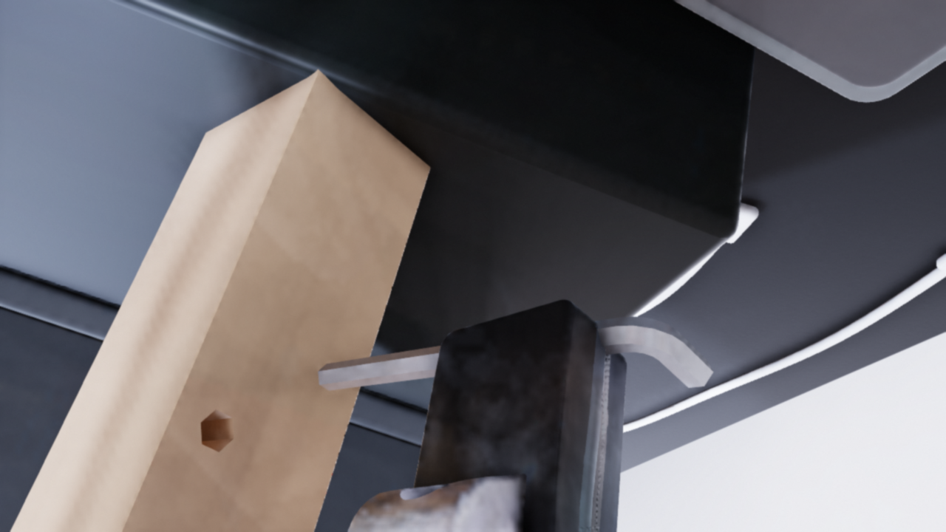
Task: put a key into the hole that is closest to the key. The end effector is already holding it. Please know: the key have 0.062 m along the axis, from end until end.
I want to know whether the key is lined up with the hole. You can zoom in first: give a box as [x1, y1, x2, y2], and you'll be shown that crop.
[80, 162, 450, 532]
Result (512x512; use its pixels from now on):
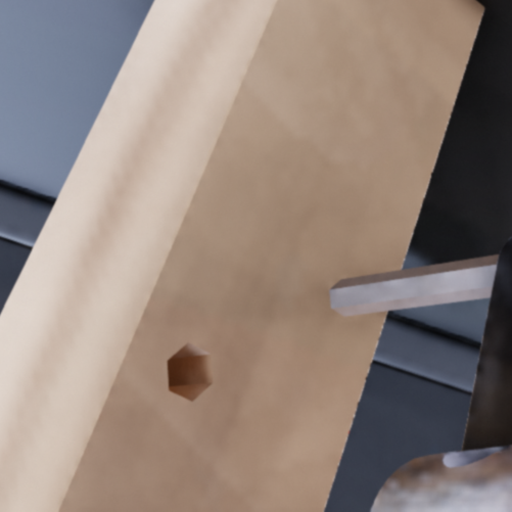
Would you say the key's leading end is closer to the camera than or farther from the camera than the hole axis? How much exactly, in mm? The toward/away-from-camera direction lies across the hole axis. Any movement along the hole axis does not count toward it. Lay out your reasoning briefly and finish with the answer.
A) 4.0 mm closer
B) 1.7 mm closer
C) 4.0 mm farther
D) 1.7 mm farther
Leading end at (342, 297), hole at (190, 371)
Gap along the axis ≈ 32.3 mm
Pushed straight in, it lands at (197, 320)
Its miss has a component of 11.2 px farther from the camera
Scale that way ≈ 6.61 px/mm
Offset = 11.2 / 6.61 = 1.7 mm
So: D
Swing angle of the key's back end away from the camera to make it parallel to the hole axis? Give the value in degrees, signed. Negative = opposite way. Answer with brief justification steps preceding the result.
If it were straight, the key would be seen about 38° from end-on
It's seen about 41° from end-on
Its back end leans 41 - 38 = 3° farther from the camera, so its leading end points closer to the camera
So: -3
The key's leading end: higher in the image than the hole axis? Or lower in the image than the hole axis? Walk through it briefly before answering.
Leading end at (342, 297), hole at (190, 371)
Gap along the axis ≈ 32.3 mm
Pushed straight in, it lands at (197, 320)
Its miss has a component of 50.5 px up in the image
Scale that way ≈ 7.42 px/mm
Offset = 50.5 / 7.42 = 6.8 mm
So: higher
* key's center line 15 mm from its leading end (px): (431, 285)
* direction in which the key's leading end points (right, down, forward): [-0.76, 0.17, 0.62]
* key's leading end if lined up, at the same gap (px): (336, 357)
